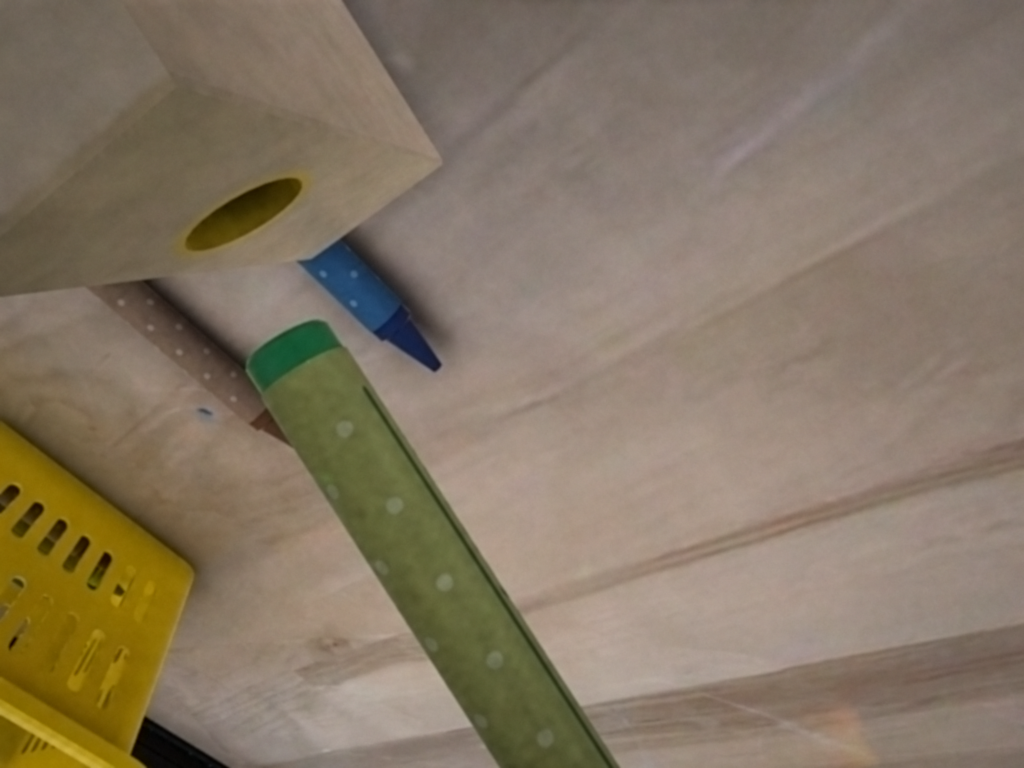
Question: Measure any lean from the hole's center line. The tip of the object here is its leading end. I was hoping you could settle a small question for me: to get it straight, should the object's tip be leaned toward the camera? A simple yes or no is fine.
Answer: Yes

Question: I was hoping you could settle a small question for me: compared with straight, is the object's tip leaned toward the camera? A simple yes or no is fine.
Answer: No

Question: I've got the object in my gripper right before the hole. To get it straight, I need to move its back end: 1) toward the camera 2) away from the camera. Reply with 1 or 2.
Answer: 2

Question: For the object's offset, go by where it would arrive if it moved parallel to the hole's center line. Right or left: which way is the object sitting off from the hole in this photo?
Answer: left

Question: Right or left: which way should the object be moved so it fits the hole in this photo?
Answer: right

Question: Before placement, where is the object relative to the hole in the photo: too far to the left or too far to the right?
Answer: It's too far to the left.

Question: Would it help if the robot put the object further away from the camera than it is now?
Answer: Yes

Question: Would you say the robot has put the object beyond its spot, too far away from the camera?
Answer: No
